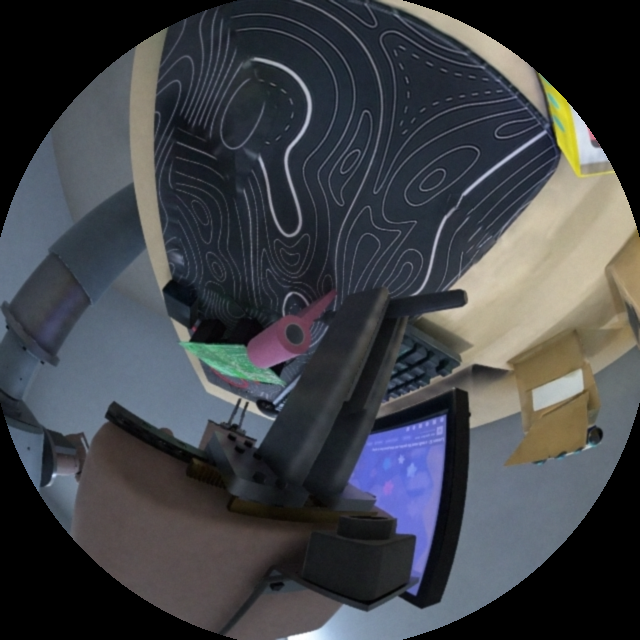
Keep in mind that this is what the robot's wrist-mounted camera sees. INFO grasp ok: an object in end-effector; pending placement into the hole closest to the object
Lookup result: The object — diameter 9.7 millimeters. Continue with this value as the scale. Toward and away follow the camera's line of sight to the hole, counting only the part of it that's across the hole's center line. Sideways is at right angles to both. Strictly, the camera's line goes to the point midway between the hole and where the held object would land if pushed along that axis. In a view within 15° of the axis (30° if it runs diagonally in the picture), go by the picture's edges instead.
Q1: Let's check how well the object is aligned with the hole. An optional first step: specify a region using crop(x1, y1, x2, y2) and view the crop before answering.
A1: crop(260, 280, 360, 380)
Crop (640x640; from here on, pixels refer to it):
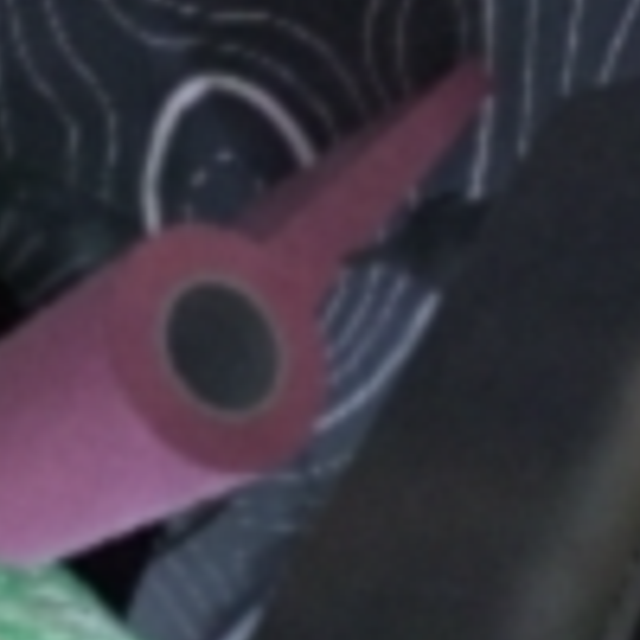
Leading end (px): (338, 261)
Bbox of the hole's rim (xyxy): [165, 282, 278, 411]
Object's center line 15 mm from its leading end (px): (425, 248)
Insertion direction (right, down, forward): [-0.63, 0.35, 0.70]
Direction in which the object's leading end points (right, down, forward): [-0.58, 0.09, 0.81]
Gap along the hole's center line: 20.6 mm
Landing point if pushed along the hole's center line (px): (229, 323)
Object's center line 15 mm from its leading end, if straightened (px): (432, 208)
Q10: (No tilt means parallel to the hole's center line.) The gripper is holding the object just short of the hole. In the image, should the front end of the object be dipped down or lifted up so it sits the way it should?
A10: down
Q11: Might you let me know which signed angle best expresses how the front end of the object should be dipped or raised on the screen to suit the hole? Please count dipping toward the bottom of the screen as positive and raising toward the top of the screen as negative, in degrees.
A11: +12°
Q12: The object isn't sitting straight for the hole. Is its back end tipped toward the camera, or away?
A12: Toward
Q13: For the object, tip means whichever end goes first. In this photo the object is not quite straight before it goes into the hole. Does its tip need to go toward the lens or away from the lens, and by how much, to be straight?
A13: Toward the lens, 12°
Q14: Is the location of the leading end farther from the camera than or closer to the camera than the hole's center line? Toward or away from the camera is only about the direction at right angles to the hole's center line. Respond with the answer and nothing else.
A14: Farther
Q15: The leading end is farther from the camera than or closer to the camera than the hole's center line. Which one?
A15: Farther
